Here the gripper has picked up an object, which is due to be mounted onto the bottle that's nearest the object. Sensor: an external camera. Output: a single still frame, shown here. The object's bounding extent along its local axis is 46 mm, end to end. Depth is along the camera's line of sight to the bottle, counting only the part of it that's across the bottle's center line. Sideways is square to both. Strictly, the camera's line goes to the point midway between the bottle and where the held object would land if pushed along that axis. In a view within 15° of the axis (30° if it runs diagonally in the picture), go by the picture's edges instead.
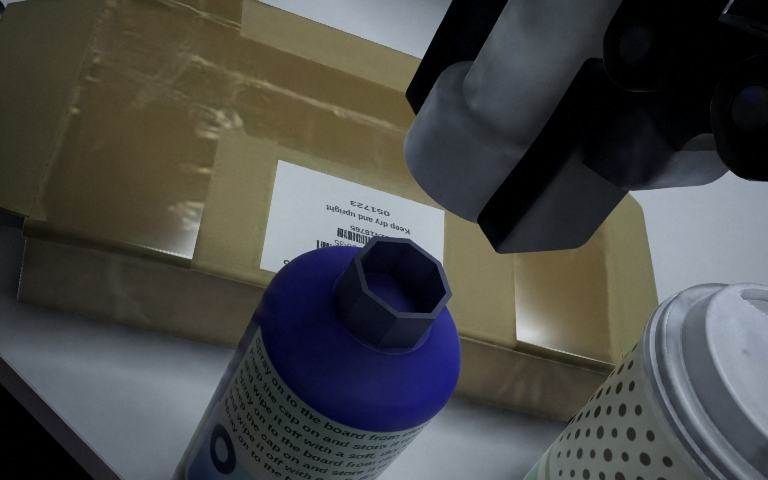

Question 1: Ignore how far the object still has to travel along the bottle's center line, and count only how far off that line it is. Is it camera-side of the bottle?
Yes.
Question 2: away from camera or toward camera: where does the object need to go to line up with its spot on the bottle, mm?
away from camera, 2.5 mm
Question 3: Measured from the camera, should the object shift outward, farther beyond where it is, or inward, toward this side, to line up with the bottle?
Outward
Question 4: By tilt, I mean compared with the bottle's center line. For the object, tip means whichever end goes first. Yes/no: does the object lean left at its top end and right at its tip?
yes
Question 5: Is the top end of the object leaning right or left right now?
Left
